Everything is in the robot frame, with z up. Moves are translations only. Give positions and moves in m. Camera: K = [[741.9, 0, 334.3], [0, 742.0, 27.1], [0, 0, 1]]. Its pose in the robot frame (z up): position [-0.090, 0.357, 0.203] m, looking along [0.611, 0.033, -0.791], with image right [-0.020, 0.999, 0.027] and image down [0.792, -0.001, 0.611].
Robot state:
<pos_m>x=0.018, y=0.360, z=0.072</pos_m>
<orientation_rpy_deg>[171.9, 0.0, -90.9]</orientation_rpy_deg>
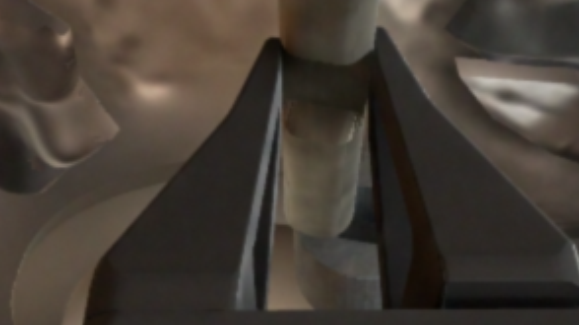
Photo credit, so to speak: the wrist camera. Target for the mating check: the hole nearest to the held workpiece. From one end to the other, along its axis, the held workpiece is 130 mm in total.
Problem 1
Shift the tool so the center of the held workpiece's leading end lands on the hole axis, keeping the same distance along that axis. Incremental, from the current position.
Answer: x=0.000, y=0.014, z=-0.008
